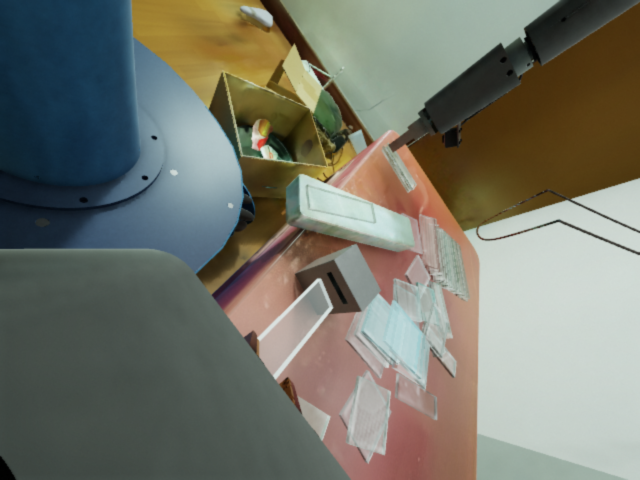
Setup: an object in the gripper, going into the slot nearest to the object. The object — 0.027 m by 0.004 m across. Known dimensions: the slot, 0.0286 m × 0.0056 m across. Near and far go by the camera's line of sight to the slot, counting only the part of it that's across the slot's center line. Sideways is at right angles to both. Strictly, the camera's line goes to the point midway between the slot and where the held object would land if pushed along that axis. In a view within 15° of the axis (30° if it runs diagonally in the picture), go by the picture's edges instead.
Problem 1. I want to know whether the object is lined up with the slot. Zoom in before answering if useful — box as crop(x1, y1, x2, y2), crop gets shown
crop(220, 210, 370, 360)
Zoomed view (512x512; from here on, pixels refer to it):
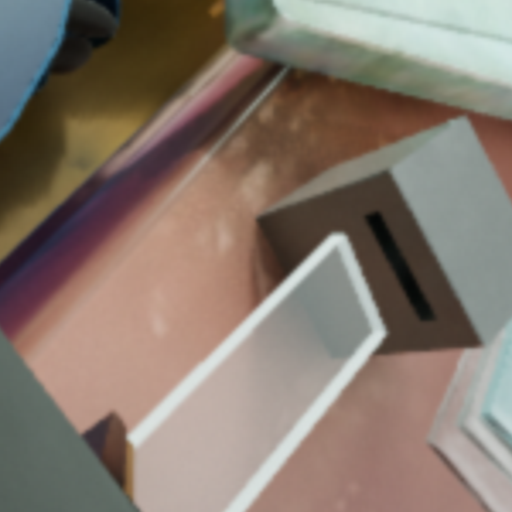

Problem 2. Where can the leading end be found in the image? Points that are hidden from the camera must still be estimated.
(360, 284)

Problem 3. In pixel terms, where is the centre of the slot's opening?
(400, 267)

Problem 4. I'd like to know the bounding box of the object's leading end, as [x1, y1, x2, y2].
[332, 234, 386, 333]

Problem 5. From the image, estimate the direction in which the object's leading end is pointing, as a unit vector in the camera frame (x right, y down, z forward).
[0.58, -0.46, 0.68]

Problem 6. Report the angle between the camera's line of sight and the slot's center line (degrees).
51

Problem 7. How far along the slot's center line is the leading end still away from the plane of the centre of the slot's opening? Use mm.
12 mm

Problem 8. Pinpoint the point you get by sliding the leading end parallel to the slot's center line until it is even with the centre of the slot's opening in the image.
(391, 257)

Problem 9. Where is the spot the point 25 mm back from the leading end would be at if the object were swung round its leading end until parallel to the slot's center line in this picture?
(282, 350)

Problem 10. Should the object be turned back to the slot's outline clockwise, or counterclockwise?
counterclockwise

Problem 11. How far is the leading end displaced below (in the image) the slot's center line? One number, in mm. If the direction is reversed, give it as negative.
-3

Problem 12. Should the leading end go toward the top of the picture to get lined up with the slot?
No

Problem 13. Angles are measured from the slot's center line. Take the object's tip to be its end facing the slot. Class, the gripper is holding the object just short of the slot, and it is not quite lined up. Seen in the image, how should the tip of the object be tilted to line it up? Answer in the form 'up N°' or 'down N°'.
down 6°
